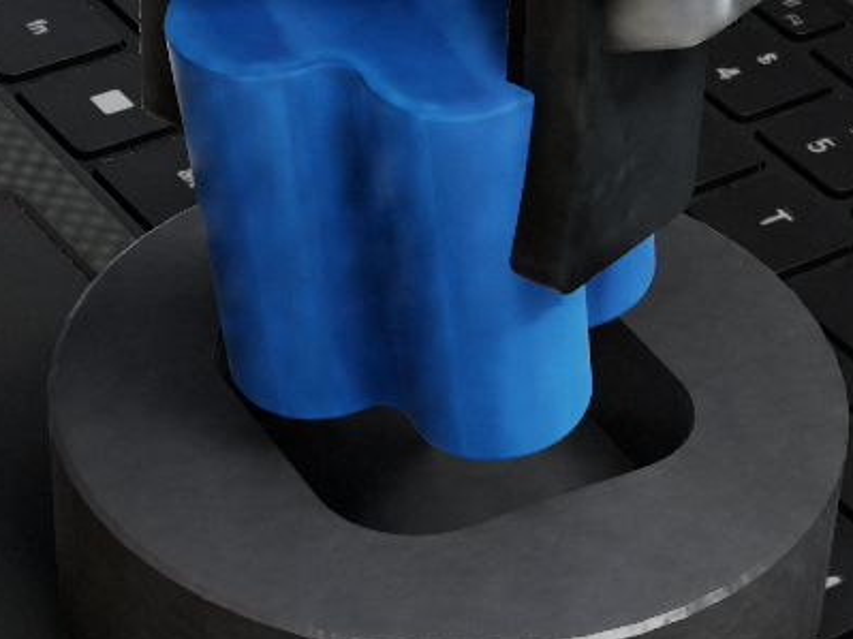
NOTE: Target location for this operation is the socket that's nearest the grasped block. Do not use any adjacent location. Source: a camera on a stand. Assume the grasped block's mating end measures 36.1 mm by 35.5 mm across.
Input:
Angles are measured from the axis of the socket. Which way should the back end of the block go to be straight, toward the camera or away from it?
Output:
Away from the camera, by 6°.
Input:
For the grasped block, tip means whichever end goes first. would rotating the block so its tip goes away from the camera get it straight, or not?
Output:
no
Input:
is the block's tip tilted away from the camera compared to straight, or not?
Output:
yes
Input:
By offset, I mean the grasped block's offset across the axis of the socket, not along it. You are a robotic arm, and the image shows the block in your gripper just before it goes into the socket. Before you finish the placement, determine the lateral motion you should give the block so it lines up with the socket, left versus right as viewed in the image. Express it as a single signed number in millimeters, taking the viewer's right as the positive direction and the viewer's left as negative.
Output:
+1.1 mm
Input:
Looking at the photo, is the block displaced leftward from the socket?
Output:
Yes
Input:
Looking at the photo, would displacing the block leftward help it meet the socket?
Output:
No
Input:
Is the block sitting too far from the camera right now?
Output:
No
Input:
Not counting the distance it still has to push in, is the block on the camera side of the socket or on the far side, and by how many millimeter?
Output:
On the camera side, 3.4 mm.
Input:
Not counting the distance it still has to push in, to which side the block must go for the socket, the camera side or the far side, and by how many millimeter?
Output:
To the far side, 3.4 mm.
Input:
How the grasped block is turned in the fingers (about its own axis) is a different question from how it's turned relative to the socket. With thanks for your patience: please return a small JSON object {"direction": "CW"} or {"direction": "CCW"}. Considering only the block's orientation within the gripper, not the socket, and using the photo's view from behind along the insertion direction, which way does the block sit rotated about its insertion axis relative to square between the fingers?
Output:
{"direction": "CCW"}
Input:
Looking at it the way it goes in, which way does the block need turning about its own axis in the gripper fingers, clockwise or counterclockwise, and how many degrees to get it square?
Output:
14° clockwise
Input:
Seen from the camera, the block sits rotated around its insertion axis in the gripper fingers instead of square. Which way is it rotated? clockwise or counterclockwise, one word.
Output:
counterclockwise
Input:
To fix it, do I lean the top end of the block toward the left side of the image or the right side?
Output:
Right side
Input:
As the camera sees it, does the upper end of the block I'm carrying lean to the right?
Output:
No
